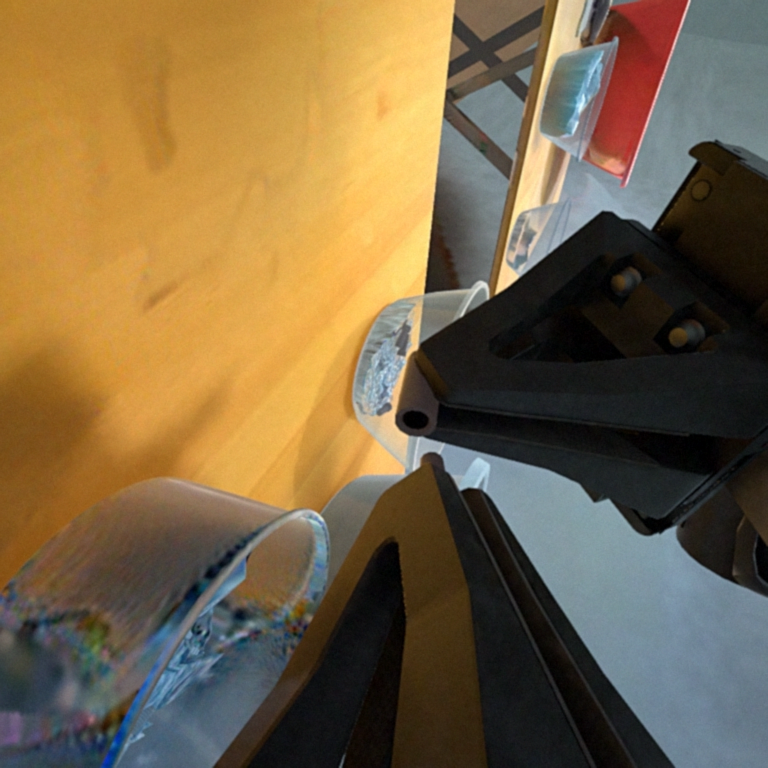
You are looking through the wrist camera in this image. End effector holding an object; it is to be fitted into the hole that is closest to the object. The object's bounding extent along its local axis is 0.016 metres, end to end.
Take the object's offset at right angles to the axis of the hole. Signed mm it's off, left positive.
-4.5 mm
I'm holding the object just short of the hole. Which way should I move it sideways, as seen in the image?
Left.
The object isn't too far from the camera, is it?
Yes, it is.
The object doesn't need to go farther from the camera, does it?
No, it doesn't.
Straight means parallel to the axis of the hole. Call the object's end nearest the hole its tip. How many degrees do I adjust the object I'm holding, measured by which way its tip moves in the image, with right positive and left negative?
7°
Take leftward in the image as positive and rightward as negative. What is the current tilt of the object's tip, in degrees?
7°
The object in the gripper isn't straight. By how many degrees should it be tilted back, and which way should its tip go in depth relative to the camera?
11°, tip toward the camera
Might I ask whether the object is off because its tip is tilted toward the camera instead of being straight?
No
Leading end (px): [431, 461]
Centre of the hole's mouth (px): [415, 422]
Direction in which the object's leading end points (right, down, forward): [0.03, -0.47, 0.88]
